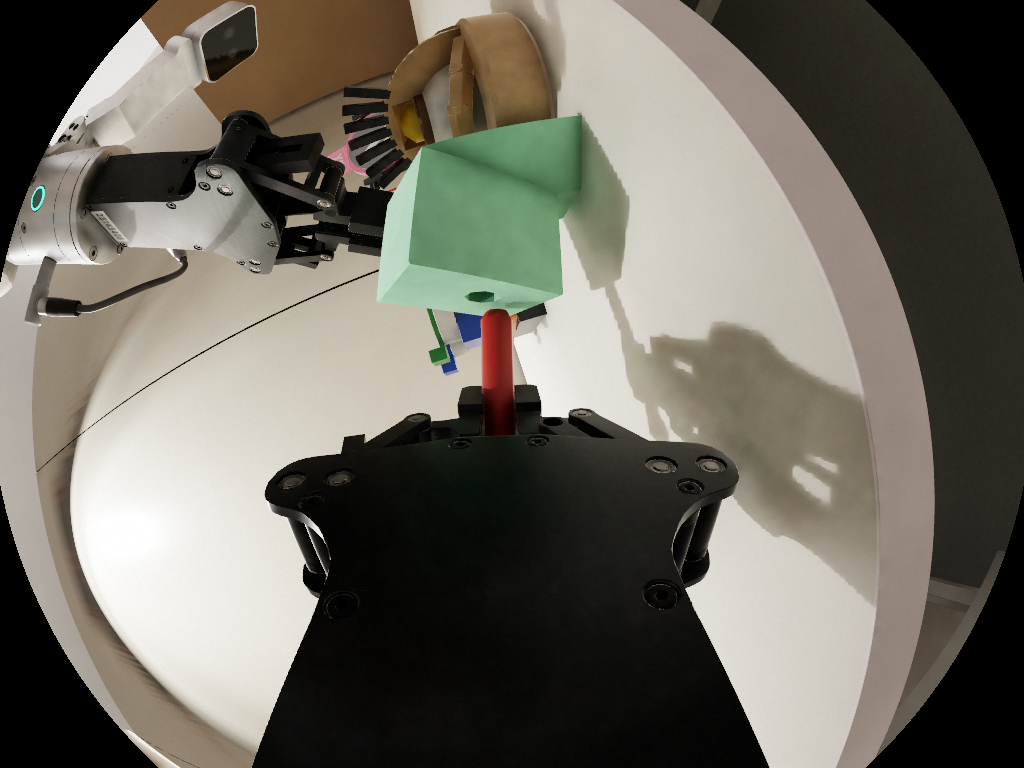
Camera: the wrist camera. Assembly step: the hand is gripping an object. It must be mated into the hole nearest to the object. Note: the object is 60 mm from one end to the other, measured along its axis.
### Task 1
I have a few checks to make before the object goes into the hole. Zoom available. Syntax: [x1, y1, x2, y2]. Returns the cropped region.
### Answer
[420, 260, 590, 430]
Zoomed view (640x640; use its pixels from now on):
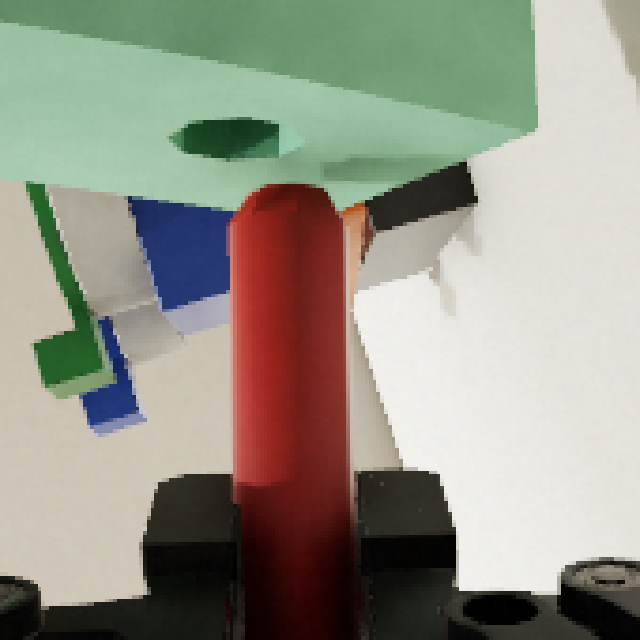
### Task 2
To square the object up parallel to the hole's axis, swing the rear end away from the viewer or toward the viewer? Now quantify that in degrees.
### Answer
away, 1°
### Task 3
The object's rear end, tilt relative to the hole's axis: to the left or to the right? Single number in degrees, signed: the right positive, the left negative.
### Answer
1
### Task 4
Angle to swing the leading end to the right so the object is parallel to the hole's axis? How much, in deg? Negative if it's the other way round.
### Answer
1
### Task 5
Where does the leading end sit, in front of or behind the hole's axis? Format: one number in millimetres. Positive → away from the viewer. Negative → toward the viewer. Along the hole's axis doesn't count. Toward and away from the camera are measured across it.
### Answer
9
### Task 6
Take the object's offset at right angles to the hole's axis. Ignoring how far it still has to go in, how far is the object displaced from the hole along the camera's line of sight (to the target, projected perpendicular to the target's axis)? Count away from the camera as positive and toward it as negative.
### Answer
+9 mm
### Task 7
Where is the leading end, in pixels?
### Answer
(288, 193)
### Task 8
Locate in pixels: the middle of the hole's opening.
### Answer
(236, 139)
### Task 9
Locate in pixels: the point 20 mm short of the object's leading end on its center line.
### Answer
(292, 413)
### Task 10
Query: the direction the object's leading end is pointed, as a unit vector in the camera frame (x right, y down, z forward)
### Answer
[-0.03, -1.00, 0.10]
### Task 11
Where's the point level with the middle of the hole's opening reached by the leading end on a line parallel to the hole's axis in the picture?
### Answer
(288, 171)
